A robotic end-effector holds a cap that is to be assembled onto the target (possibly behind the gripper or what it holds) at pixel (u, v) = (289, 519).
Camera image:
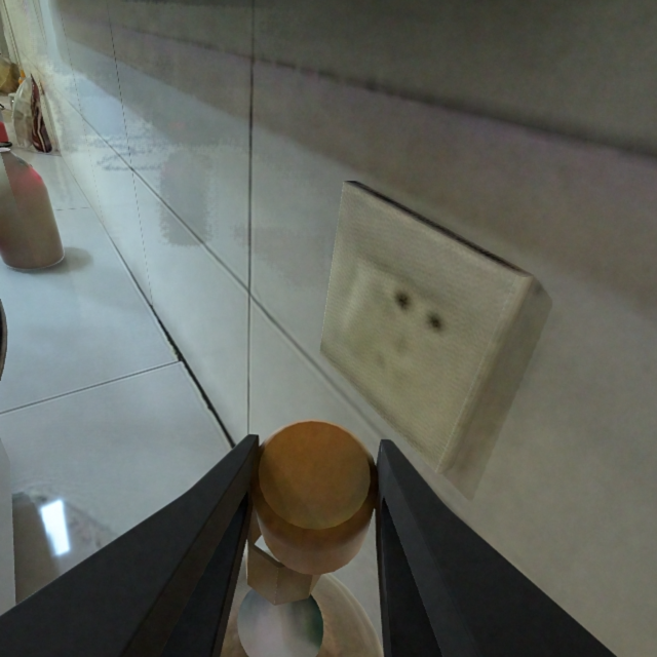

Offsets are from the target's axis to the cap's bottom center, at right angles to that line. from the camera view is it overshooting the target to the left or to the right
to the right
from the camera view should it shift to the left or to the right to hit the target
to the left
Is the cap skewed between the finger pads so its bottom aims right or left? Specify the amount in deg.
2 degrees left
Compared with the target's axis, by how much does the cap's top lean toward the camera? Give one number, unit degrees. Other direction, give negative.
11
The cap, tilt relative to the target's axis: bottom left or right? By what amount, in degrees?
1 degree right
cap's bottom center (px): (314, 512)
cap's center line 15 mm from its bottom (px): (317, 492)
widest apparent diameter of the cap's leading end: 115 px
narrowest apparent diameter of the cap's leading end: 110 px
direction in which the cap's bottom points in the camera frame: [-0.09, 0.70, 0.71]
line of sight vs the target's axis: 29 degrees
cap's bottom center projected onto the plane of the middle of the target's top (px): (312, 520)
